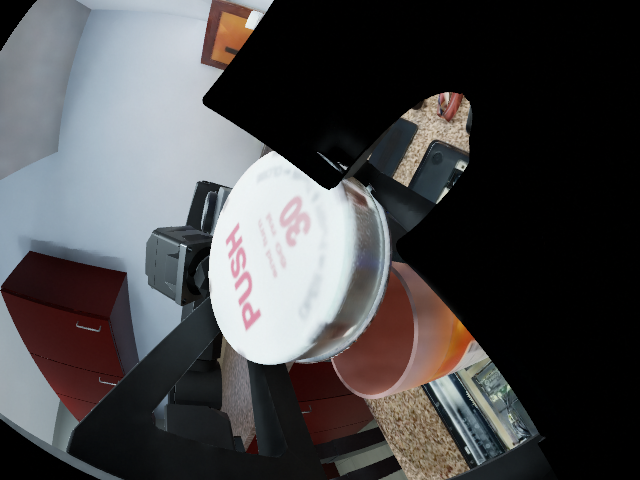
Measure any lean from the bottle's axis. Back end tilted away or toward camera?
toward
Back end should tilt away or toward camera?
away
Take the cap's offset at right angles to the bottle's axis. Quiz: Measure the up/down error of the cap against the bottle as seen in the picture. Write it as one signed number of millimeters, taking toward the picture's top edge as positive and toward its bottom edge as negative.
+21 mm
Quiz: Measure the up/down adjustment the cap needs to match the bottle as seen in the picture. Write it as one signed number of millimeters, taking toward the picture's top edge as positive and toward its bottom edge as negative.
-21 mm
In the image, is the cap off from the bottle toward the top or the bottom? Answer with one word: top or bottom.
top
